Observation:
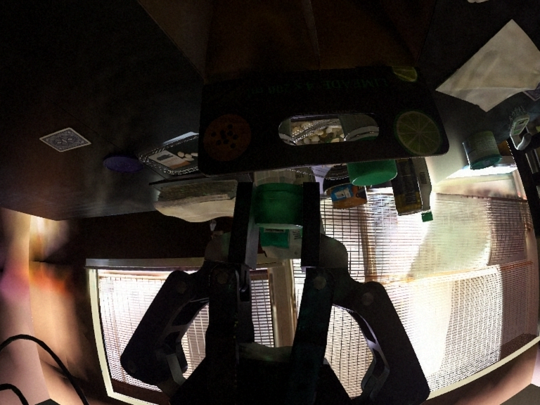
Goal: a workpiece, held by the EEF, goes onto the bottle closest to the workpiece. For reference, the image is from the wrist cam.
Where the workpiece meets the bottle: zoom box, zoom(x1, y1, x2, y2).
zoom(230, 140, 330, 240)
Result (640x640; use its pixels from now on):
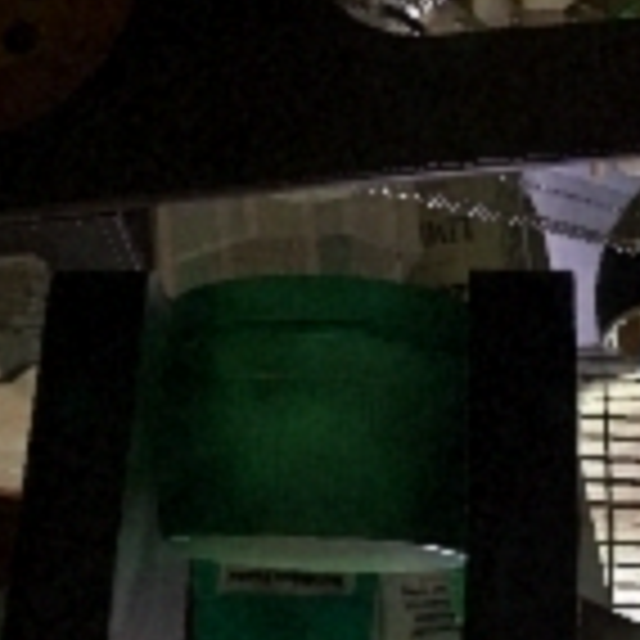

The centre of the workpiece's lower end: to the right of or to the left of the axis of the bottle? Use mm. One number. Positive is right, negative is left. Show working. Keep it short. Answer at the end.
Leading end at (328, 319), bottle at (286, 272)
Gap along the axis ≈ 3.5 mm
Pushed straight on, it lands at (324, 276)
Its miss has a component of 37.5 px right
Scale that way ≈ 13.04 px/mm
Offset = 37.5 / 13.04 = 2.9 mm
Answer: 2.9

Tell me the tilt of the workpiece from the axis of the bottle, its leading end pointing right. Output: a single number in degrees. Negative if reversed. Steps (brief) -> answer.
Leading end at (328, 319)
10 mm back along its center line: (322, 447)
If it were straight, that would be at (339, 447)
The difference has a component of 17.2 px left
At about 13.29 px/mm, that's 17.2 / 13.29 = 1.3 mm
Its back end leans asin(1.3 / 10) = 7° that way, so its leading end points right
Answer: 7

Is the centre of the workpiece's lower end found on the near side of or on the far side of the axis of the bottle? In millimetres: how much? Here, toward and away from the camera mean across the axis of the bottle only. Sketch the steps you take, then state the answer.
Leading end at (328, 319), bottle at (286, 272)
Gap along the axis ≈ 3.5 mm
Pushed straight on, it lands at (324, 276)
Its miss has a component of 7.0 px to the far side
Scale that way ≈ 3.91 px/mm
Offset = 7.0 / 3.91 = 1.8 mm
Answer: far side, 1.8 mm
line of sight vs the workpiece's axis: 75 deg
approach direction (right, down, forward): [-0.08, -0.97, 0.22]
